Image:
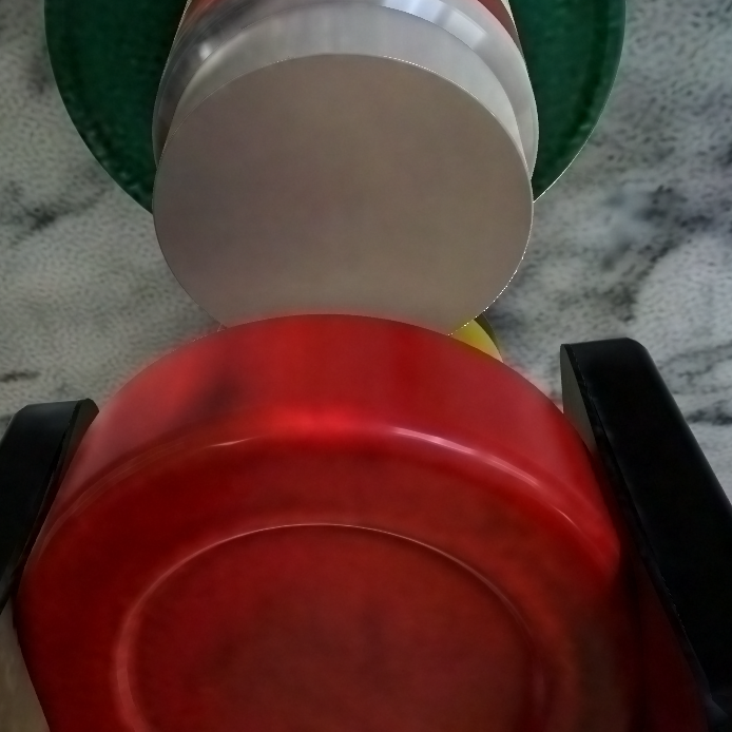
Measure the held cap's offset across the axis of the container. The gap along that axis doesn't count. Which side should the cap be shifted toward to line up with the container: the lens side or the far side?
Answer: the lens side
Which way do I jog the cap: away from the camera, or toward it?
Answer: toward
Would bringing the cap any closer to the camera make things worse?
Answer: No
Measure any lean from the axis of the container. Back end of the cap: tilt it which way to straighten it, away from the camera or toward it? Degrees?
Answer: Away from the camera, 11°
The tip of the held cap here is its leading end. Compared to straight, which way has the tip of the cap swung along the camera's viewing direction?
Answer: Away from the camera
